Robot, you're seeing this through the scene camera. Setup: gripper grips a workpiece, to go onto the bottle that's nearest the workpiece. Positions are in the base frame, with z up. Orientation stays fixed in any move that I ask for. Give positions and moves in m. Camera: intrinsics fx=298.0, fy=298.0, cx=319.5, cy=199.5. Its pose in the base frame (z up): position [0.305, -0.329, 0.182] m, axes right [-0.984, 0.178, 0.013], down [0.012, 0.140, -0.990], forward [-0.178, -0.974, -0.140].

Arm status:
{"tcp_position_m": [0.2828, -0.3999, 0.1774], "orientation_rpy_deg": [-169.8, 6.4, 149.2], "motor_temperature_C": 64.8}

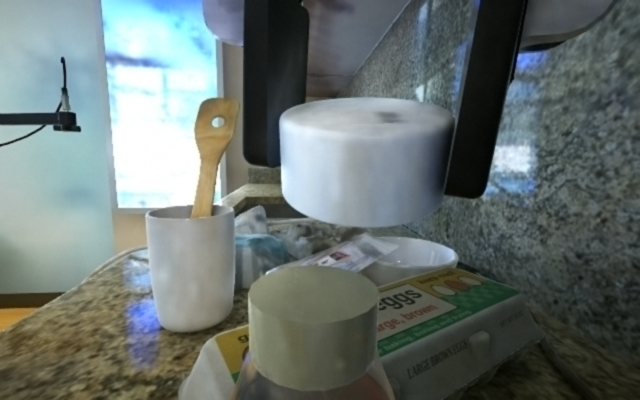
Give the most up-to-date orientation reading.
[-169.8, 6.4, 149.2]
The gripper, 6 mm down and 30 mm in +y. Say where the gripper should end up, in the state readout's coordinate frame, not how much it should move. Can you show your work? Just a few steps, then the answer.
Now at [0.2828, -0.3999, 0.1774]
Move by [0.0000, 0.0300, -0.0060]
x: 0.2828 + 0.0000 = 0.2828
y: -0.3999 + 0.0300 = -0.3699
z: 0.1774 - 0.0060 = 0.1714
=> [0.2828, -0.3699, 0.1714]
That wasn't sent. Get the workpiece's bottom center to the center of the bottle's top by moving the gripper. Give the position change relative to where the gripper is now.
[0.0118, -0.0027, -0.0287]
